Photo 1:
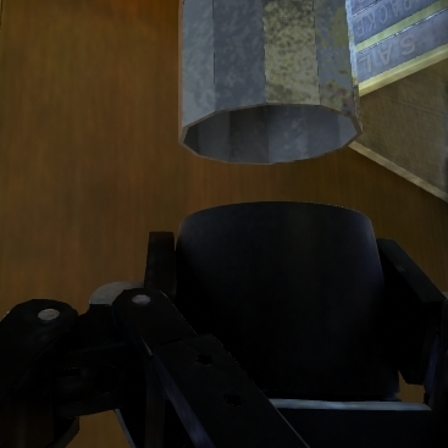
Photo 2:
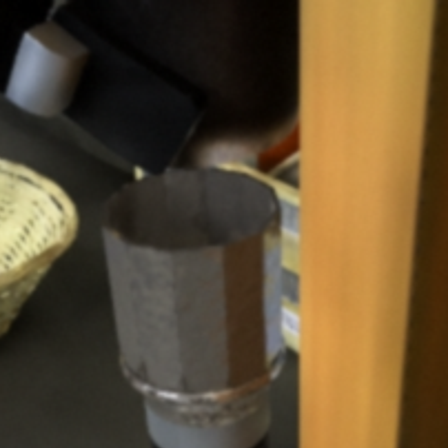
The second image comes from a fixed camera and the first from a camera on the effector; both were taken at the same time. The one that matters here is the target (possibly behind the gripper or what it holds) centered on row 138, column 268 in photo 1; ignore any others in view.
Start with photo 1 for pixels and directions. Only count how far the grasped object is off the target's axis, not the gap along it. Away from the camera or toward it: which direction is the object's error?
Away from the camera.

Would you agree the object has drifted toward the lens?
No

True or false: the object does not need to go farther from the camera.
True
